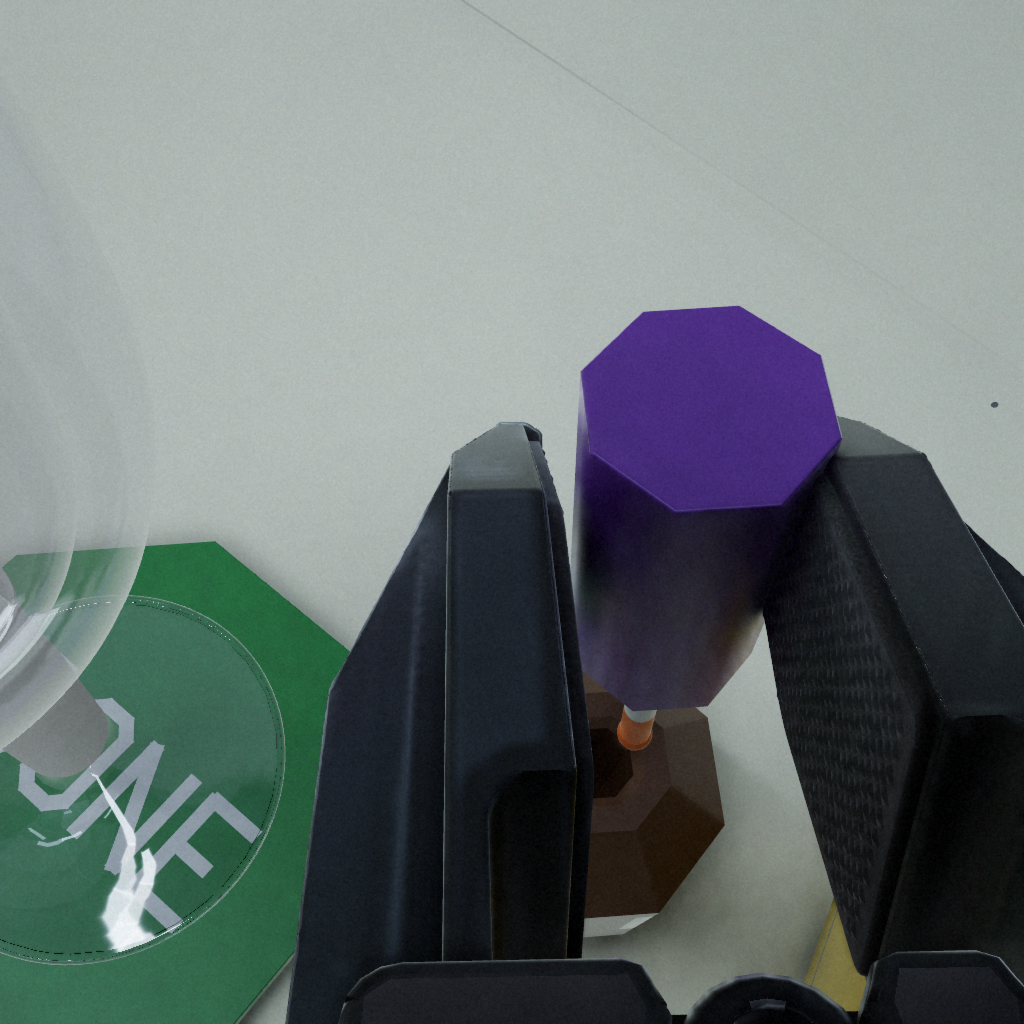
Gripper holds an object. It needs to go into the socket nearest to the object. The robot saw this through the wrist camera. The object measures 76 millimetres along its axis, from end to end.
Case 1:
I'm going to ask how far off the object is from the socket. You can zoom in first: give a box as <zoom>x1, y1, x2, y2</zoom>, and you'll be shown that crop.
<zoom>480, 570, 780, 870</zoom>
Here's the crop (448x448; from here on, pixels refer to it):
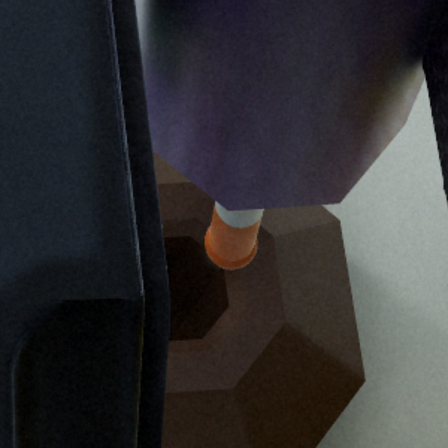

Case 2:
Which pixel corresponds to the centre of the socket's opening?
(177, 284)

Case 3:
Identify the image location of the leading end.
(229, 251)

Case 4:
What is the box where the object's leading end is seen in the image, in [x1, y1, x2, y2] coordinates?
[204, 227, 253, 274]

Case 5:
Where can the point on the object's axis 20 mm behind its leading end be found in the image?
(247, 169)

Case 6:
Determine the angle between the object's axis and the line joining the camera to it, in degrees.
19

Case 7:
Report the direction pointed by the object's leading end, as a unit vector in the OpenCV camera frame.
[0.02, 0.50, 0.87]

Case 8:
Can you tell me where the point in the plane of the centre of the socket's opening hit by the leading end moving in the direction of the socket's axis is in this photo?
(179, 323)

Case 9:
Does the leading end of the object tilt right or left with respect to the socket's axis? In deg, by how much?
6° right

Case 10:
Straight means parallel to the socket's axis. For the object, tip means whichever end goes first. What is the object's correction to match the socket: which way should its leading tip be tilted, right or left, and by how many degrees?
Left, 6 degrees

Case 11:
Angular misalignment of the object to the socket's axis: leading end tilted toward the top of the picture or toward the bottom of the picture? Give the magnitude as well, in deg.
3° down

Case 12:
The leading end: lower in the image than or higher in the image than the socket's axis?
Lower

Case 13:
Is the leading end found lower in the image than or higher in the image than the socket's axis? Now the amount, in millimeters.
4.0 mm lower
